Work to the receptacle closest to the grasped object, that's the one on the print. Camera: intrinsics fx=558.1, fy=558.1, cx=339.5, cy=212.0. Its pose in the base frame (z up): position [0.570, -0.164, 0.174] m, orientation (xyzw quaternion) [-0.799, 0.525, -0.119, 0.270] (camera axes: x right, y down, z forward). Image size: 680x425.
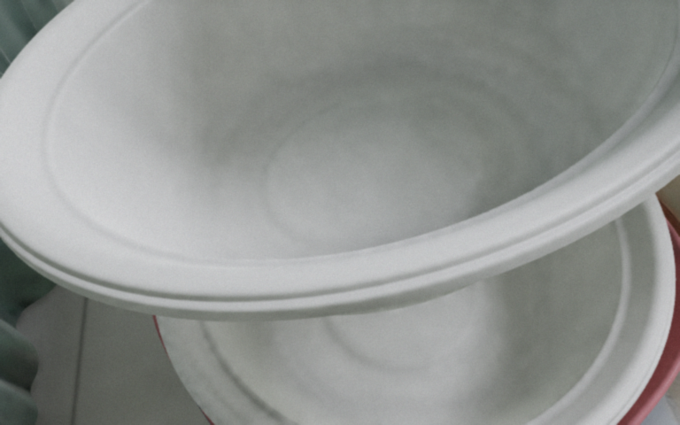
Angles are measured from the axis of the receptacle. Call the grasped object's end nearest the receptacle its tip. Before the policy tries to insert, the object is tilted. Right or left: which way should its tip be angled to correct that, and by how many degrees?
Left, 8 degrees
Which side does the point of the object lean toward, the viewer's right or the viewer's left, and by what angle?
The viewer's right, 8°
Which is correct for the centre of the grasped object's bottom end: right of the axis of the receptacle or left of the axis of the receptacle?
Left
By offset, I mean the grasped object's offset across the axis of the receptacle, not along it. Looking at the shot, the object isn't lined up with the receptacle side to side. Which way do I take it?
Right
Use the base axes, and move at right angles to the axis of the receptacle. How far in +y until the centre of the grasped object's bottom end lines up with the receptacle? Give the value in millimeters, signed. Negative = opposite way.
-6.0
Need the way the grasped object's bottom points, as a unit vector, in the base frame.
[-0.09, -0.20, -0.98]
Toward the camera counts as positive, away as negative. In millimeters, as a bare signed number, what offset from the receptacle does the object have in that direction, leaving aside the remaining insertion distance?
-1.8
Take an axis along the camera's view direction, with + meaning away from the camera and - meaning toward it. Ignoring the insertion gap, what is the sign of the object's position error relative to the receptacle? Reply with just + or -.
+
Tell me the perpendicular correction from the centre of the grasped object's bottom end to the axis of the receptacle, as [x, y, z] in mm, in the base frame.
[0.7, -6.0, 0.0]
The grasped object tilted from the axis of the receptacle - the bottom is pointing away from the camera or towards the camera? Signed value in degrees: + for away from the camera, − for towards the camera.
-10
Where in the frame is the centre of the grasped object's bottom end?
x=375, y=164
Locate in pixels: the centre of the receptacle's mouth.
x=399, y=219
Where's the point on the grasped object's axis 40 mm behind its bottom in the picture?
x=336, y=10
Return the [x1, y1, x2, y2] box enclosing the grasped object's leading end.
[220, 70, 547, 301]
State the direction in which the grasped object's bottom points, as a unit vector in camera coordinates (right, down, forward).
[0.23, 0.67, 0.70]
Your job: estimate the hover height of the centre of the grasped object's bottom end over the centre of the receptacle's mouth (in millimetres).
21.7 mm
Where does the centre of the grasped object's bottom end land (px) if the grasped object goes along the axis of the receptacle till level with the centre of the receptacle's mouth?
x=378, y=214
